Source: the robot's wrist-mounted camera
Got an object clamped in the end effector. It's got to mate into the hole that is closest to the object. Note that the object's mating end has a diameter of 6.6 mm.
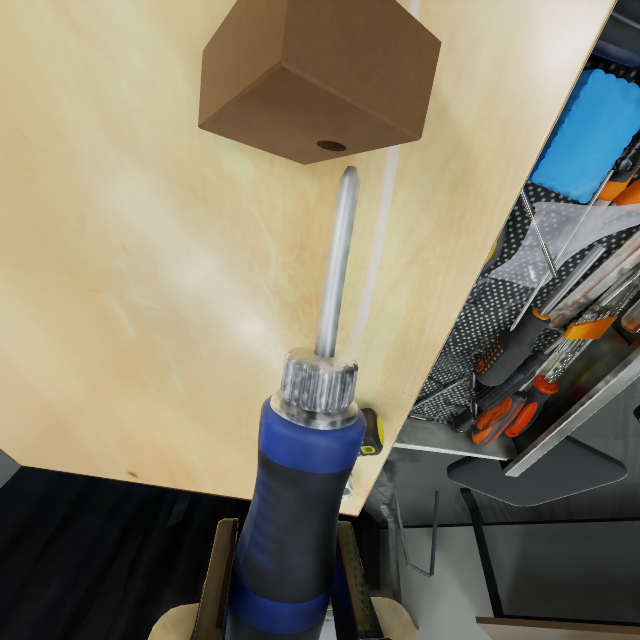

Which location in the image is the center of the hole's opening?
x=331, y=146

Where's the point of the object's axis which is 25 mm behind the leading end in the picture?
x=337, y=253

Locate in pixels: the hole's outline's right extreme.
x=346, y=148

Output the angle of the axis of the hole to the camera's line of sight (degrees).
74

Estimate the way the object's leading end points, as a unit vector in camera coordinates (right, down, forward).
[0.17, -0.98, -0.14]

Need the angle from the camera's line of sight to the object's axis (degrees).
71

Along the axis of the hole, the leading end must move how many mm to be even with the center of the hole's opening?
4.8 mm

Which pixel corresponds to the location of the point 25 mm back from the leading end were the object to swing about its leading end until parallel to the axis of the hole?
x=337, y=253

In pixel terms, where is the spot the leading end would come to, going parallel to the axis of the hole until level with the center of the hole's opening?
x=355, y=150

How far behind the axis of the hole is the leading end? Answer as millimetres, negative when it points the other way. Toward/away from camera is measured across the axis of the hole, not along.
-0.1

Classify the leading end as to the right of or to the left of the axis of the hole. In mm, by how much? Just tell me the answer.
7.0 mm right

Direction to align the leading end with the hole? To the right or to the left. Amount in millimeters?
7.0 mm left

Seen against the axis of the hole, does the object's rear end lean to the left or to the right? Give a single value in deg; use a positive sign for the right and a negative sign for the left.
-1

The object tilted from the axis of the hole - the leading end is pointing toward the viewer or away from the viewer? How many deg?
5° away
